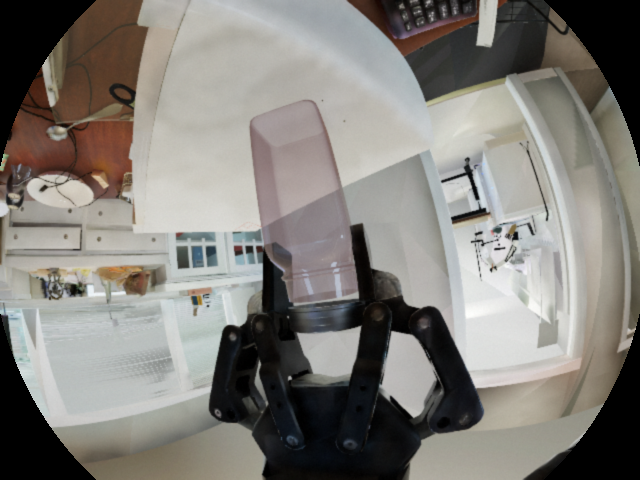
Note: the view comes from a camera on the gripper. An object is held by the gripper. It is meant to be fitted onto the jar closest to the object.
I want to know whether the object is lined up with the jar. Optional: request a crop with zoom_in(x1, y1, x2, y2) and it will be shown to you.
zoom_in(270, 260, 390, 380)
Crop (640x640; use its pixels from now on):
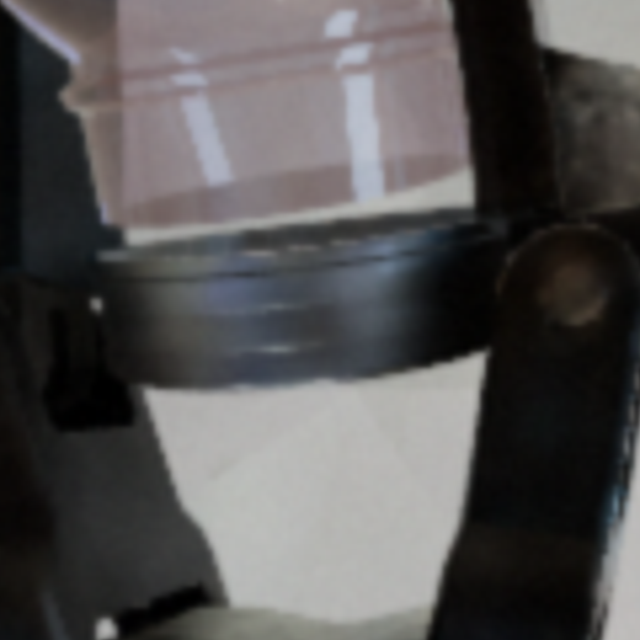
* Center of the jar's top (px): (291, 190)
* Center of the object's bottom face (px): (300, 232)
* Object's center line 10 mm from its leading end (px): (312, 330)
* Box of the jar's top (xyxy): [101, 154, 477, 229]
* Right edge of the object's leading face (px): (519, 203)
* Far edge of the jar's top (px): (288, 171)
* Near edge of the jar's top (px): (295, 215)
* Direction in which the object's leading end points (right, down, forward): [-0.12, -0.97, 0.22]
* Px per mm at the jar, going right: 10.3
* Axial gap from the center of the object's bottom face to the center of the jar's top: 4.6 mm
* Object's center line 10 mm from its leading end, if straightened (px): (316, 328)
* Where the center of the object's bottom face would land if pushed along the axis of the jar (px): (293, 187)
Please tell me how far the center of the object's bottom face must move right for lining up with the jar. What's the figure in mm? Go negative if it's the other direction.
-0.2
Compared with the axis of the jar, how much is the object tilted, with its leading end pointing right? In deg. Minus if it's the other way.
2.5
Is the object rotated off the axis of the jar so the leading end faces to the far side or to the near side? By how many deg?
Far side, 5.3°
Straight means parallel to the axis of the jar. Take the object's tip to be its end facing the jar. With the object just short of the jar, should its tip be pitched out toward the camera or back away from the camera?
Out toward the camera
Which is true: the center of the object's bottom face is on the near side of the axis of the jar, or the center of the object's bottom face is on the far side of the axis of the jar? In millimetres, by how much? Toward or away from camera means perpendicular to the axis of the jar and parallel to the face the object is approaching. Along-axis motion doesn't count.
Hard to tell from this view: somewhere between 14.0 mm to the near side and 6.0 mm to the far side. A closer look or another angle would help.
